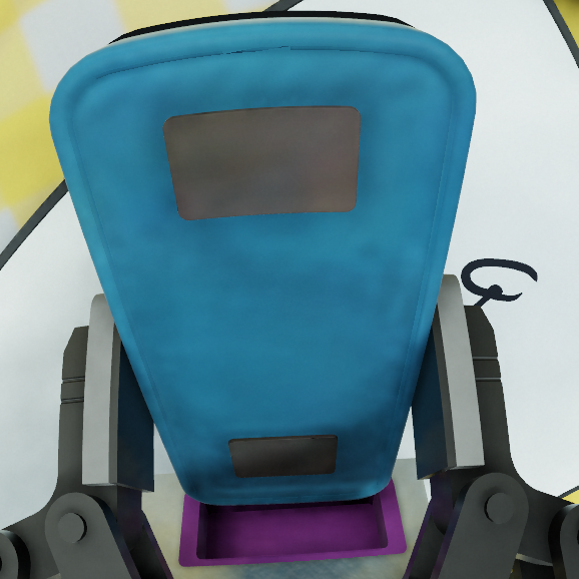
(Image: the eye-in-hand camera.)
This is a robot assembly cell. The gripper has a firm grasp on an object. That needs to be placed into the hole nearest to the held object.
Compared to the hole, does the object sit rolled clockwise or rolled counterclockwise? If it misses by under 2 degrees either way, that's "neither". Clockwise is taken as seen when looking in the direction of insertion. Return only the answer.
neither
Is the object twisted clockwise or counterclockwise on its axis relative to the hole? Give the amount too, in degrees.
Clockwise, 1 degree
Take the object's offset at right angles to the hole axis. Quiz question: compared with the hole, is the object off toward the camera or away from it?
Away from it
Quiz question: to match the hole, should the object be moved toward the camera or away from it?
Toward it
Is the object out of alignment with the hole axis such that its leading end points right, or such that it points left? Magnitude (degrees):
Left, 1 degree
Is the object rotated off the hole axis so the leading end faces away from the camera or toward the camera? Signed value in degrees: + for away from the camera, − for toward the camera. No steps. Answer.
4
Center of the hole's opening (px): (290, 519)
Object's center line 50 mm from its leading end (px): (277, 344)
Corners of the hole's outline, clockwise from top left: (199, 492), (377, 481), (388, 547), (196, 559)
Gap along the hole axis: 12.4 mm
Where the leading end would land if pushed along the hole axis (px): (288, 494)
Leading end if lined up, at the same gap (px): (288, 497)
